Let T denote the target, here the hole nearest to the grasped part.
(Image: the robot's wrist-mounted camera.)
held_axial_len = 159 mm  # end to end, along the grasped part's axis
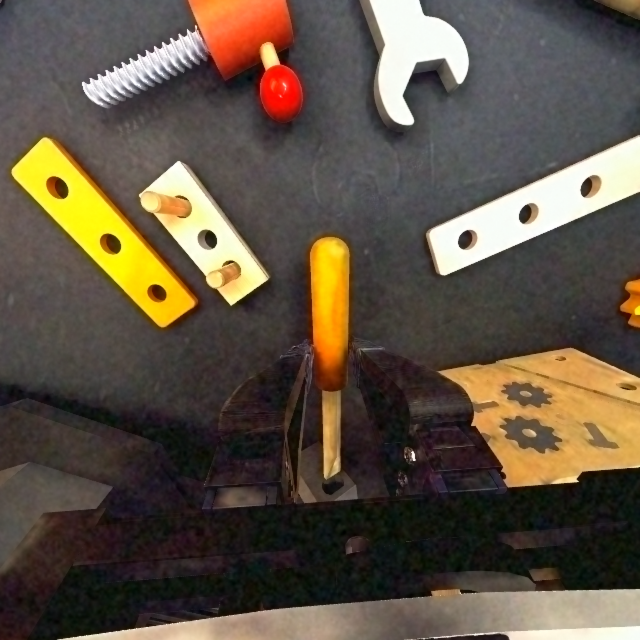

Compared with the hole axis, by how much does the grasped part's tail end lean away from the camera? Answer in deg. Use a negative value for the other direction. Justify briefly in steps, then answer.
Leading end at (332, 474)
50 mm back along its center line: (331, 417)
If it were straight, that would be at (323, 416)
The difference has a component of 1.3 px towards the camera
At about 1.09 px/mm, that's 1.3 / 1.09 = 1.2 mm
Its tail end leans asin(1.2 / 50) = 1° that way, so its leading end points away from the camera
Answer: -1
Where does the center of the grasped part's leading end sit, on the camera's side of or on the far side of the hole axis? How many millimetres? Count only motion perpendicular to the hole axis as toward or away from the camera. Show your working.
Leading end at (332, 474), hole at (332, 484)
Gap along the axis ≈ 0.8 mm
Pushed straight in, it lands at (332, 474)
Its miss has a component of 9.0 px away from the camera
Scale that way ≈ 1.34 px/mm
Offset = 9.0 / 1.34 = 6.7 mm
Answer: 6.7 mm to the far side
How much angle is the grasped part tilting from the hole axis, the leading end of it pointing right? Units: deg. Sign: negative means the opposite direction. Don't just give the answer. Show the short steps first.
Leading end at (332, 474)
50 mm back along its center line: (331, 417)
If it were straight, that would be at (323, 416)
The difference has a component of 7.9 px right
At about 1.57 px/mm, that's 7.9 / 1.57 = 5.0 mm
Its tail end leans asin(5.0 / 50) = 6° that way, so its leading end points left
Answer: -6
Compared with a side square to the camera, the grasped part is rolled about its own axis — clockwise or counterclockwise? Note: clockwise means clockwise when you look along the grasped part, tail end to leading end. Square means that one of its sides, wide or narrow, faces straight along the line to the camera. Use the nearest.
Counterclockwise
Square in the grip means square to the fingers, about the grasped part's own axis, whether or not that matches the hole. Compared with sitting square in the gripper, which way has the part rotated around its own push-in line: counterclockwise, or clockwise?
It has rotated counterclockwise, by 31 degrees.
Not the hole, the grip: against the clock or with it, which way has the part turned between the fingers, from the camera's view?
against
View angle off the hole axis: 38°
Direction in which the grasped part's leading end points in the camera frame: [0.02, 0.94, 0.35]
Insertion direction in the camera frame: [0.13, 0.93, 0.33]
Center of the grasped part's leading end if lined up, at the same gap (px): (332, 483)
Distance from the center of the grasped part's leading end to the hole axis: 6.8 mm
